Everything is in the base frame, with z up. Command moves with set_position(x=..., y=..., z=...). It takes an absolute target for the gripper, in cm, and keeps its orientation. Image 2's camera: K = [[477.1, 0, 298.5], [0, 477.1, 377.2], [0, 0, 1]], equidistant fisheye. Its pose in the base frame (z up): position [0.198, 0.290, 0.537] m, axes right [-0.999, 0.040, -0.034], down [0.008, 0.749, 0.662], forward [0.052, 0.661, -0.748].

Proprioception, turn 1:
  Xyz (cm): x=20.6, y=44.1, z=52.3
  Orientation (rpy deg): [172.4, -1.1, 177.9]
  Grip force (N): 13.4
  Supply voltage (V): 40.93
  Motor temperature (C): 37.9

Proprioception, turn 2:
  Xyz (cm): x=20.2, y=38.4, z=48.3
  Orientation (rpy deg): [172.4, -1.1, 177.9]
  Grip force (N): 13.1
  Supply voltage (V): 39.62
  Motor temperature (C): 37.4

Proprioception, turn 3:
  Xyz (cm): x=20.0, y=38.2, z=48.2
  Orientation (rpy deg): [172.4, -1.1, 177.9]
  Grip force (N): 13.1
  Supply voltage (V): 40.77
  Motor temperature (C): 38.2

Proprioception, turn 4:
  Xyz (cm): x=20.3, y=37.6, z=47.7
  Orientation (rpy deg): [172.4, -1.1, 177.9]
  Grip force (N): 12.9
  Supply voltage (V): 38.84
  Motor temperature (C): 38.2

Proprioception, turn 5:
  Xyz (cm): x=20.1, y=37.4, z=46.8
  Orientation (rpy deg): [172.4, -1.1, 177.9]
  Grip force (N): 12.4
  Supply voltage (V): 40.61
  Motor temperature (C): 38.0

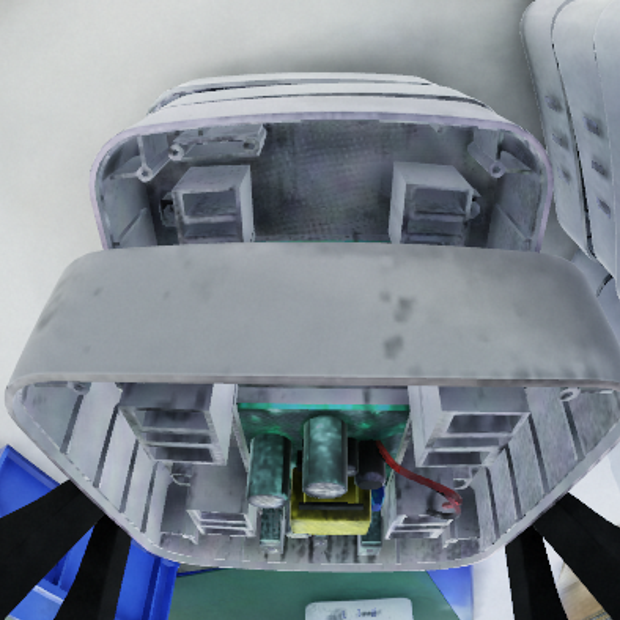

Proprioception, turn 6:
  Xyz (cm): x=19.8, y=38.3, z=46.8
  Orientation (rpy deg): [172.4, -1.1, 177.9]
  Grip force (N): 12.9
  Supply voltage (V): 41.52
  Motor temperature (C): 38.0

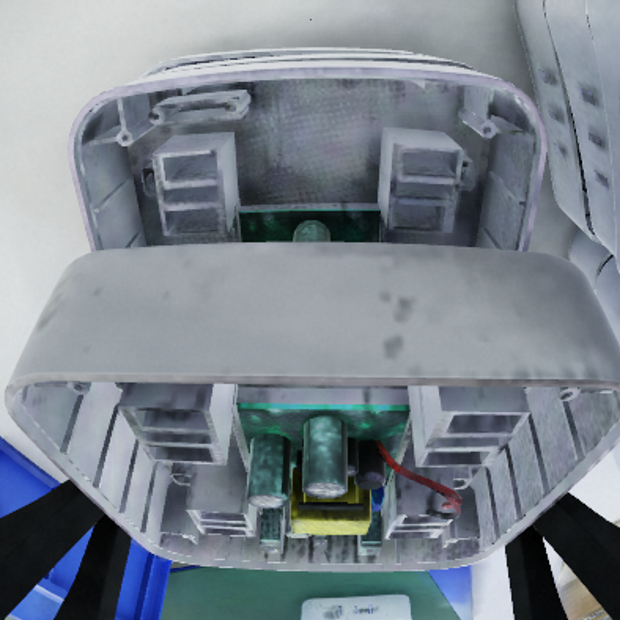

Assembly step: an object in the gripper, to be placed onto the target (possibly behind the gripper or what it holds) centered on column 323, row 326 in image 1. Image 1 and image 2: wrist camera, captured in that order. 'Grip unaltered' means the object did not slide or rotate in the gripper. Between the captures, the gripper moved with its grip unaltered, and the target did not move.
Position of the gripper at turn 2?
x=20.2, y=38.4, z=48.3
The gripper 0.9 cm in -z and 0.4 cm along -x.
set_position(x=19.4, y=38.3, z=45.9)
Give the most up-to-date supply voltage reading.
41.52 V
